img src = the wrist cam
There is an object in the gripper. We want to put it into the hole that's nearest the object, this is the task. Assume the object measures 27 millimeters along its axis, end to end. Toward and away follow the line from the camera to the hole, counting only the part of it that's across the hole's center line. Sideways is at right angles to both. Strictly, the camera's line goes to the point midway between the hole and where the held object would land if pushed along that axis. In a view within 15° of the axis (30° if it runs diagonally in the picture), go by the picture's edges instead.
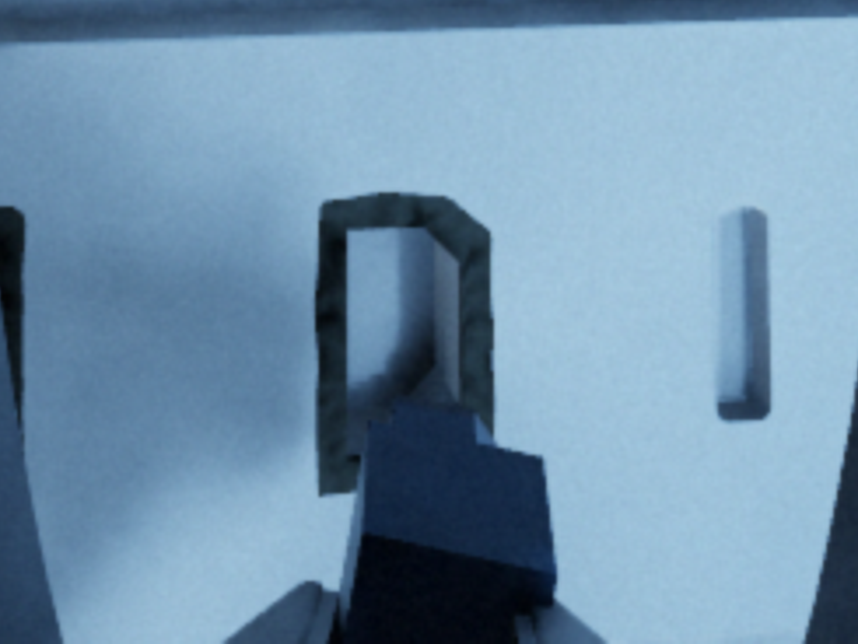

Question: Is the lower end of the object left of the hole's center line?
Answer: yes

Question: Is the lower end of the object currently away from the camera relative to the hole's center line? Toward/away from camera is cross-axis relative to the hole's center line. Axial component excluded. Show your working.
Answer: Leading end at [428, 522], hole at [405, 342]
Gap along the axis ≈ 22.3 mm
Pushed straight in, it lands at [370, 402]
Its miss has a component of 32.5 px away from the camera
Scale that way ≈ 12.32 px/mm
Offset = 32.5 / 12.32 = 2.6 mm
=> yes
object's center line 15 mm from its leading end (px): [429, 630]
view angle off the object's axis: 24°
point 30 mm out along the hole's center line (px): [494, 498]
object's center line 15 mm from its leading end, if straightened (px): [478, 622]
